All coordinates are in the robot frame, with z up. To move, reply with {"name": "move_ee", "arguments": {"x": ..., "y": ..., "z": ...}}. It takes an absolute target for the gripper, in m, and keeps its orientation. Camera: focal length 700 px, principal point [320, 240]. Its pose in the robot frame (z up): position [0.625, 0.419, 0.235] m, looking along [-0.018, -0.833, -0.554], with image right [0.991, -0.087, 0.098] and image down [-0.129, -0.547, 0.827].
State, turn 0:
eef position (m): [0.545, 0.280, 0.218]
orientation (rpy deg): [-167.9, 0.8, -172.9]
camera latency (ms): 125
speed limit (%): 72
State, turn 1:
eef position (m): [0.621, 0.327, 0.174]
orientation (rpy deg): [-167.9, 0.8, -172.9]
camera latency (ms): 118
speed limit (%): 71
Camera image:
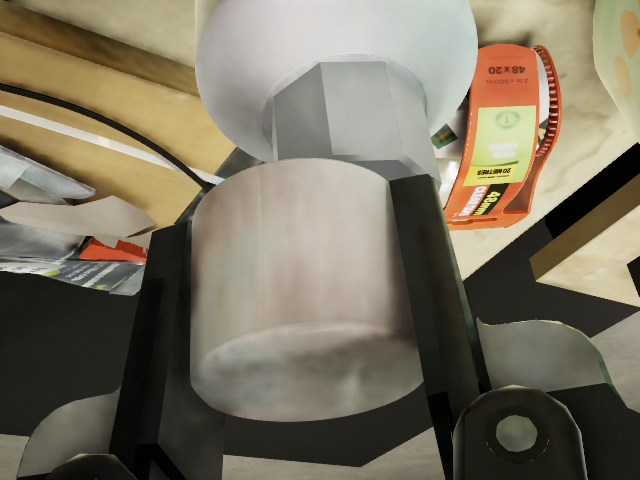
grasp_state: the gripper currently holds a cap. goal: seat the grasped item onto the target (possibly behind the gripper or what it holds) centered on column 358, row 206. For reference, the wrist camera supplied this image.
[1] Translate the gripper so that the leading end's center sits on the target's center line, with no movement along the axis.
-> {"name": "move_ee", "arguments": {"x": 0.631, "y": 0.324, "z": 0.174}}

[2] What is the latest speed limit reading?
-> 71%

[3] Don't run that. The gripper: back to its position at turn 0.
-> {"name": "move_ee", "arguments": {"x": 0.545, "y": 0.280, "z": 0.218}}
